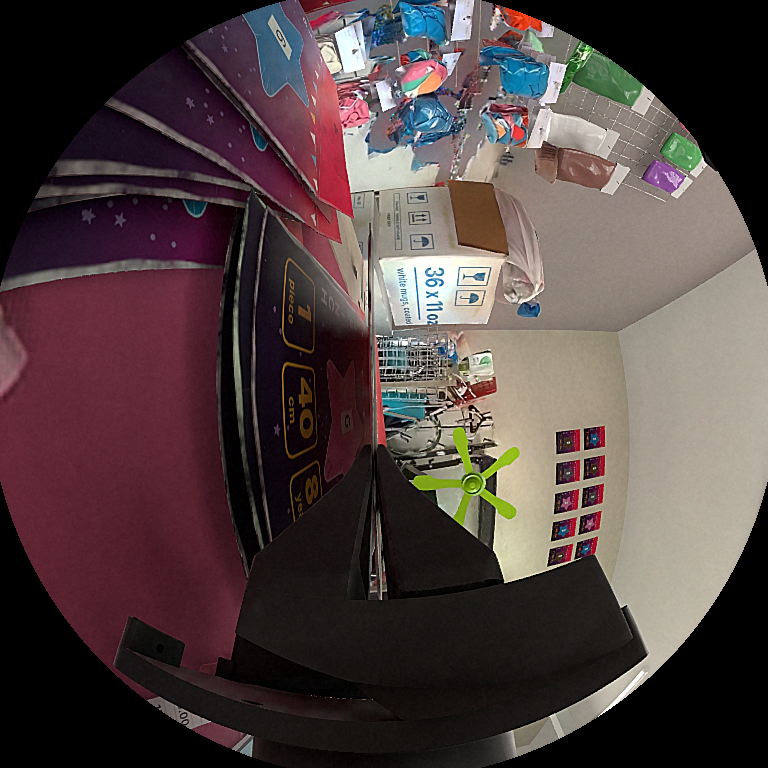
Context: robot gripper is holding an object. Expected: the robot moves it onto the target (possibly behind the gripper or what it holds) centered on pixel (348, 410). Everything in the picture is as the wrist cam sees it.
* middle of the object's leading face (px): (373, 410)
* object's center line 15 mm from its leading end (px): (393, 409)
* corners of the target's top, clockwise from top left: (274, 206), (370, 329), (376, 476), (299, 624)
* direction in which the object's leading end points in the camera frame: [-1.00, 0.02, -0.03]
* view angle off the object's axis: 89°
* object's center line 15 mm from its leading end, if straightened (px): (393, 409)
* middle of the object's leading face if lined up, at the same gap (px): (371, 410)
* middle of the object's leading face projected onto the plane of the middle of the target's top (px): (351, 410)
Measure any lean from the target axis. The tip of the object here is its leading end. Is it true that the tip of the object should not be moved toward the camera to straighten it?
Yes
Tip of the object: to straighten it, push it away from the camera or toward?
Away
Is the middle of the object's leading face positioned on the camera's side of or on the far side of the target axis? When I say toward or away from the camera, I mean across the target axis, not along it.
far side
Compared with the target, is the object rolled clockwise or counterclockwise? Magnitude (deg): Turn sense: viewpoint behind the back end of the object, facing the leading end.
0°
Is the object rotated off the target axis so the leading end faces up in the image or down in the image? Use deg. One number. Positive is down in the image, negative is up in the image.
0
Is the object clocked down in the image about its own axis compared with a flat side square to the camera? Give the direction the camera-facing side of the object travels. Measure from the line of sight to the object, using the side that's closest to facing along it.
yes
